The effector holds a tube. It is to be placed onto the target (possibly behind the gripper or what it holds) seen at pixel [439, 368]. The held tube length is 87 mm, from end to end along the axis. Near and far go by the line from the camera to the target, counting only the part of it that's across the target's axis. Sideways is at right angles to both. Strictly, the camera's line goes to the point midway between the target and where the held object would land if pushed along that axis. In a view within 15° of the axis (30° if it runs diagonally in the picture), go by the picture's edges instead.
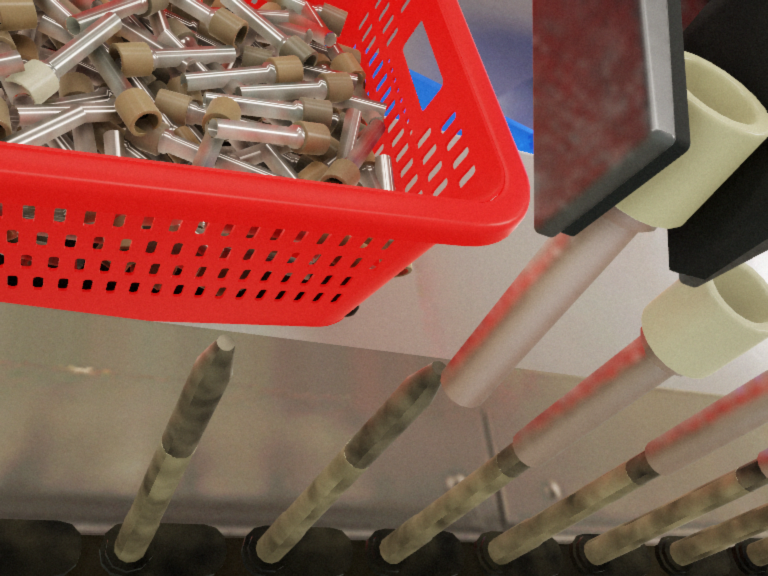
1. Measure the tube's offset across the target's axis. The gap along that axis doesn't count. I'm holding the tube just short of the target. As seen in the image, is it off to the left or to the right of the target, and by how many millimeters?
To the right, 6.8 mm
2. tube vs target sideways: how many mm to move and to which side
6.8 mm, left
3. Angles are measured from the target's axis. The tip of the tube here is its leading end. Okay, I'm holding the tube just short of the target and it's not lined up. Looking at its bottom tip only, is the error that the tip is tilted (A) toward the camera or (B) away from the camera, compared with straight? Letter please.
A
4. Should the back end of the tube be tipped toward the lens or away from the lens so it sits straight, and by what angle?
Toward the lens, 4°
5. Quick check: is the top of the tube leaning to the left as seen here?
Yes.
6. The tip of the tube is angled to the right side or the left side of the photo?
It is angled to the right side.
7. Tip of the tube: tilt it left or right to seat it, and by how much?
Left by 4°
